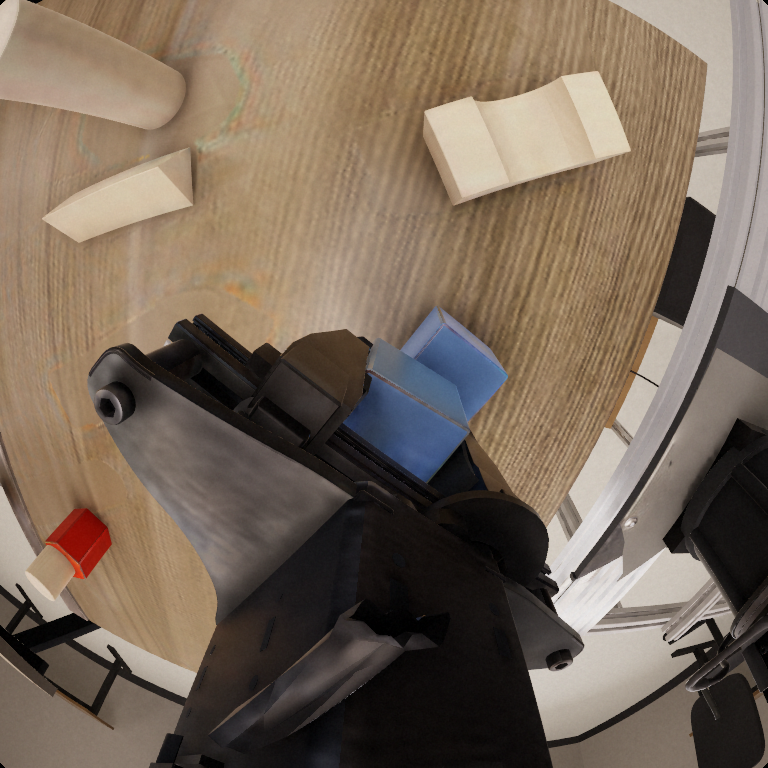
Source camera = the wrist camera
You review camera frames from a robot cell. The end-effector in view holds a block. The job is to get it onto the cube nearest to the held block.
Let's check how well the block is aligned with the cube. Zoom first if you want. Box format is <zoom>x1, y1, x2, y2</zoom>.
<zoom>210, 250, 550, 590</zoom>
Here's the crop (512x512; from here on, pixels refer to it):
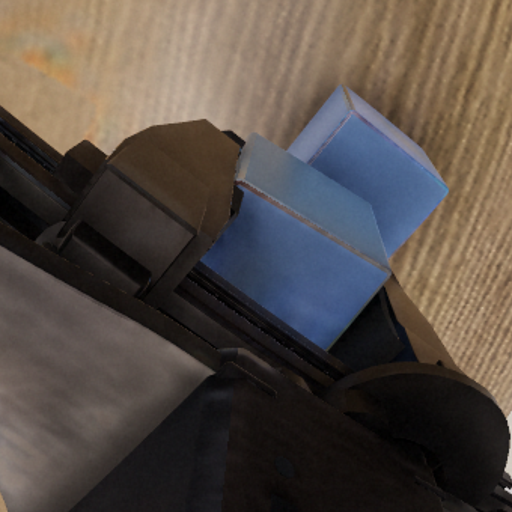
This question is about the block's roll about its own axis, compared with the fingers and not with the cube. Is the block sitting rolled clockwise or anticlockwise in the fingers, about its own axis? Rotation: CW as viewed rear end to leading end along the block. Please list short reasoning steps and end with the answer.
Across its leading end, its midline runs from (211, 186) to (332, 258)
Square in the fingers, that would run from (216, 178) to (326, 264)
So it's rolled about 7° anticlockwise
So: anticlockwise
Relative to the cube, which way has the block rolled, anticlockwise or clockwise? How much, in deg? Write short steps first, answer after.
Across its leading end, its midline runs from (211, 186) to (332, 258)
Matched to the cube, that would run from (214, 181) to (328, 262)
So it's rolled about 5° anticlockwise
So: 5° anticlockwise
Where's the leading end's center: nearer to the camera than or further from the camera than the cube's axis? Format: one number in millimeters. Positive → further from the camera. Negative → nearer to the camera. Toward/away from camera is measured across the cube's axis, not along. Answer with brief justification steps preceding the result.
Leading end at (273, 222), cube at (359, 204)
Gap along the axis ≈ 5.1 mm
Pushed straight on, it lands at (274, 212)
Its miss has a component of 2.1 px further from the camera
Scale that way ≈ 4.27 px/mm
Offset = 2.1 / 4.27 = 0.5 mm
So: 0.5
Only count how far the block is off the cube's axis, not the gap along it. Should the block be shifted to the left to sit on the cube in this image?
No
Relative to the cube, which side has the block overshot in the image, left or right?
Left
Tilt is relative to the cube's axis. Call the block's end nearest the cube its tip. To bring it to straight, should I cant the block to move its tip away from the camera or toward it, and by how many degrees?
Tip toward the camera, 2°
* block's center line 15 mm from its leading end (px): (269, 255)
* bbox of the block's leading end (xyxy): [178, 127, 372, 306]
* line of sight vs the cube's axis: 24°
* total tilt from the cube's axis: 2°
